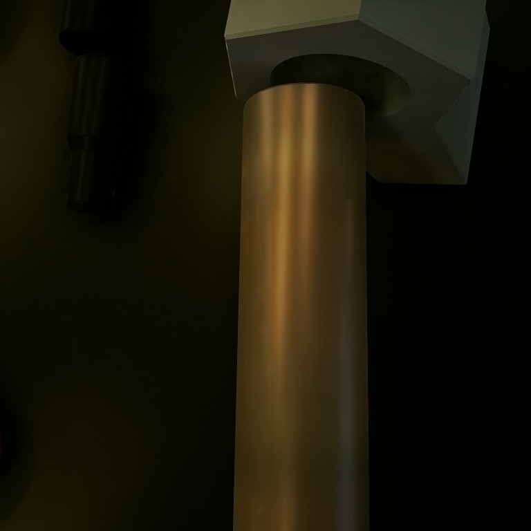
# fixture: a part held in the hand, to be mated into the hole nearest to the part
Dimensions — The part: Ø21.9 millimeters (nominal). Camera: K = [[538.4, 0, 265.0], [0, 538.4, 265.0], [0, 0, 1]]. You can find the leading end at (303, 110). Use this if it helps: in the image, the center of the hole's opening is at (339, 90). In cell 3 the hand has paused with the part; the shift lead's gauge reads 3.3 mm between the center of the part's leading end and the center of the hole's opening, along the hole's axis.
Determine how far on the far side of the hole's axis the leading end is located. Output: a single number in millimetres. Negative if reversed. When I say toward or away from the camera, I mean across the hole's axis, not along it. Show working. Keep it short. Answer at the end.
Leading end at (303, 110), hole at (339, 90)
Gap along the axis ≈ 3.3 mm
Pushed straight in, it lands at (306, 93)
Its miss has a component of 8.3 px away from the camera
Scale that way ≈ 2.43 px/mm
Offset = 8.3 / 2.43 = 3.4 mm
=> 3.4
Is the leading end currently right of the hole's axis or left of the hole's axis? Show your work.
Leading end at (303, 110), hole at (339, 90)
Gap along the axis ≈ 3.3 mm
Pushed straight in, it lands at (306, 93)
Its miss has a component of 31.3 px left
Scale that way ≈ 5.58 px/mm
Offset = 31.3 / 5.58 = 5.6 mm
=> Left
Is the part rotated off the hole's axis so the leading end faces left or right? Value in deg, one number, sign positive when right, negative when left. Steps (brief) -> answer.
Leading end at (303, 110)
50 mm back along its center line: (301, 391)
If it were straight, that would be at (253, 385)
The difference has a component of 48.8 px right
At about 5.88 px/mm, that's 48.8 / 5.88 = 8.3 mm
Its tail end leans asin(8.3 / 50) = 10° that way, so its leading end points left
=> -10
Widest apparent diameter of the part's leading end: 121 px
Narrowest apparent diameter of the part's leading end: 53 px
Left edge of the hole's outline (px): (269, 79)
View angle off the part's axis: 65°
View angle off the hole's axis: 65°
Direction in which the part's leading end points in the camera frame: [0.02, -0.99, 0.15]
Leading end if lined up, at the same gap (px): (336, 108)
